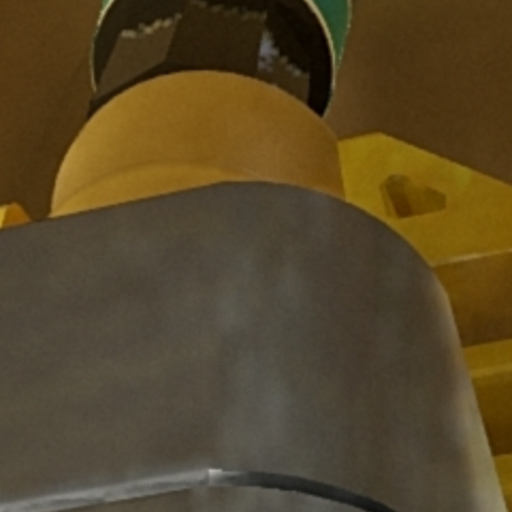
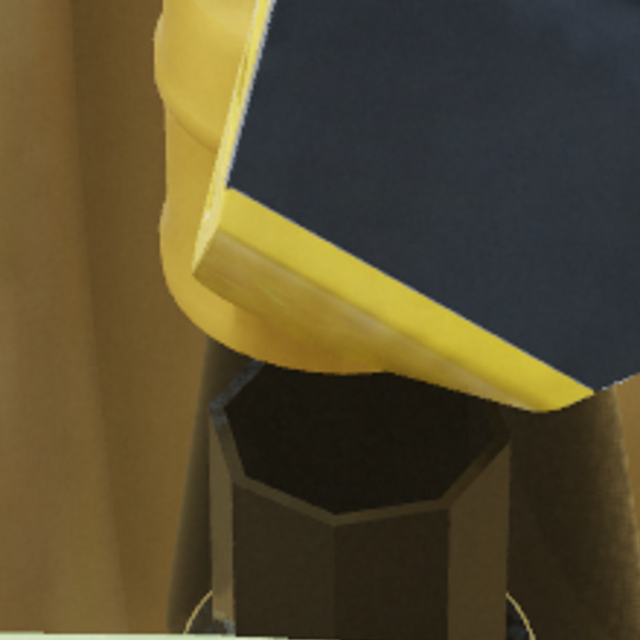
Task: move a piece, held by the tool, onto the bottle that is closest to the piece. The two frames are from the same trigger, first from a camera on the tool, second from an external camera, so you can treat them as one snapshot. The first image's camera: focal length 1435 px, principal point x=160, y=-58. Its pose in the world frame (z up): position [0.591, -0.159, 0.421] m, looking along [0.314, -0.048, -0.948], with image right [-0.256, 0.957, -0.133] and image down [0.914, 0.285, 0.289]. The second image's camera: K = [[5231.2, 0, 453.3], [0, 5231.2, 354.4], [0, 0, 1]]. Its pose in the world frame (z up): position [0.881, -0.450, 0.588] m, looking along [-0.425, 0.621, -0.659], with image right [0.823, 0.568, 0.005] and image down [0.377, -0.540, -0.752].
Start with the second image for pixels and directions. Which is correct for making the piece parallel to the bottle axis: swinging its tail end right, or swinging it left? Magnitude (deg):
1° left
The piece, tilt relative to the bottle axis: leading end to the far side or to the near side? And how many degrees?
1° to the near side
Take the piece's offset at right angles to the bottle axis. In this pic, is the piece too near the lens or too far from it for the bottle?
Too far
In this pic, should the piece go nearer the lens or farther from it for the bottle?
Nearer
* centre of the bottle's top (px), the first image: x=186, y=169
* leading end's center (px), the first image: x=209, y=212
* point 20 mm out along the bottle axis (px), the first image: x=164, y=251
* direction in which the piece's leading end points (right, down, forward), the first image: [0.12, -0.29, 0.95]
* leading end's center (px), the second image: x=346, y=254
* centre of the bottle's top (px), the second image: x=360, y=422
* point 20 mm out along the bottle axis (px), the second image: x=358, y=257
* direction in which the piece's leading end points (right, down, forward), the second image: [-0.01, 0.76, 0.65]
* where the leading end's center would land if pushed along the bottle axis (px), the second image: x=347, y=385
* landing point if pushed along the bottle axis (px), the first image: x=222, y=150
